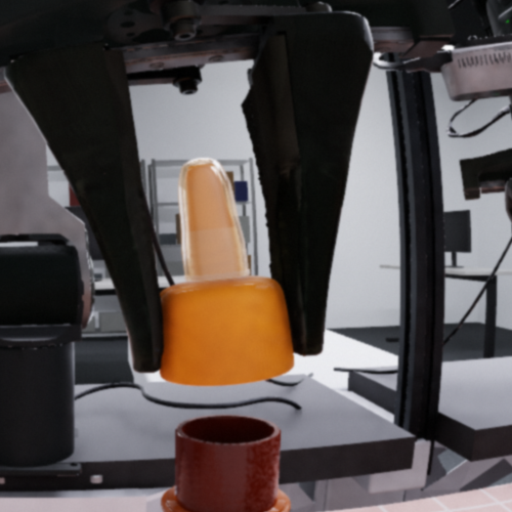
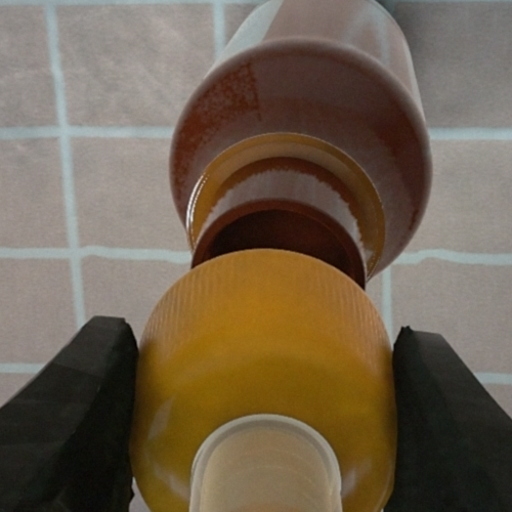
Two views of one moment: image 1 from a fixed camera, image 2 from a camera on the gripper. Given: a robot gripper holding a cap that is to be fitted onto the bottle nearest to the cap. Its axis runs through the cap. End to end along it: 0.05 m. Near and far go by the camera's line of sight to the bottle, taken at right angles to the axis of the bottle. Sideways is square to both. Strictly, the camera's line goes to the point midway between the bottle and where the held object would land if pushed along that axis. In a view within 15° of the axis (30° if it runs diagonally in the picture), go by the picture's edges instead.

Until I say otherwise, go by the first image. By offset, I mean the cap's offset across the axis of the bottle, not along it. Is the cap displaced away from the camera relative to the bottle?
Yes

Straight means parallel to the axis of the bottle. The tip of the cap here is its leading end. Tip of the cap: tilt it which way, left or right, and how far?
5° to the left

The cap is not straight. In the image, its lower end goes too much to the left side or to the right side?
right

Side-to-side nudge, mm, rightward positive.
0.6 mm

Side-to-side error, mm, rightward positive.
-0.6 mm
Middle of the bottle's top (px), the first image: (228, 428)
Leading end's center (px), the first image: (227, 370)
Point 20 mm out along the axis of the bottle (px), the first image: (230, 342)
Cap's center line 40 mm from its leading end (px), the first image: (209, 199)
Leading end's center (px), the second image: (265, 363)
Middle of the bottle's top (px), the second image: (277, 281)
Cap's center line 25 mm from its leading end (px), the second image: (261, 495)
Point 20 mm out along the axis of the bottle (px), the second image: (262, 356)
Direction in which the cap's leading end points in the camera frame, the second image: [0.00, -0.27, 0.96]
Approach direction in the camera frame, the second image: [0.08, -0.26, 0.96]
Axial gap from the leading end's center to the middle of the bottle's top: 12.6 mm
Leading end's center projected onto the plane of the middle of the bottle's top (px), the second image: (274, 316)
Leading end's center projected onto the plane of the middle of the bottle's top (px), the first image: (225, 422)
